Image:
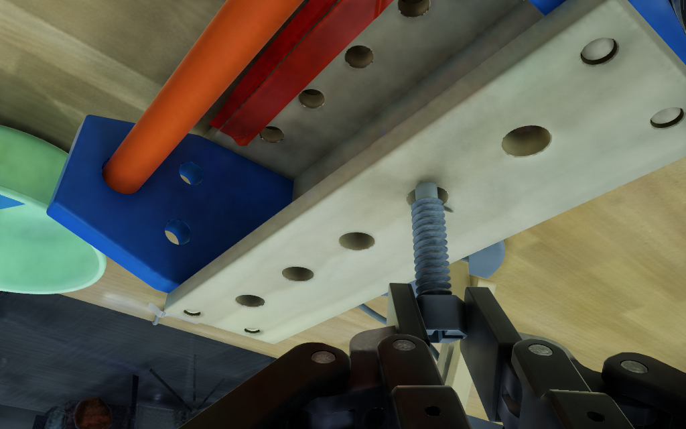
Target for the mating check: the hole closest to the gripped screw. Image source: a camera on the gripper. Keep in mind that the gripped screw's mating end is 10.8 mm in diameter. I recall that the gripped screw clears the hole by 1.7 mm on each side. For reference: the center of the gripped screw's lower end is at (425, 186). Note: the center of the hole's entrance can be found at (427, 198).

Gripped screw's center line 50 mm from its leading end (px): (436, 332)
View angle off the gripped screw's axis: 61.2 degrees
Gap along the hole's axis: 1 mm
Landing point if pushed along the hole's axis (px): (425, 183)
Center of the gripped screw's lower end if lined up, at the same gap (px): (428, 201)

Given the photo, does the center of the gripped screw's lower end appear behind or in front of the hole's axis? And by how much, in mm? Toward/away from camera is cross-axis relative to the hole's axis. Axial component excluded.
In front, 9 mm

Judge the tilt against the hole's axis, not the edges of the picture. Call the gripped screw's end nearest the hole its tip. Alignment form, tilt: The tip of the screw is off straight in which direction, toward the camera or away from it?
The tip is off straight by 7.2° toward the camera.

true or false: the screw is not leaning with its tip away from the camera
true

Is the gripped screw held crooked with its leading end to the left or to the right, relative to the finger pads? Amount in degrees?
Left, 1.5 degrees
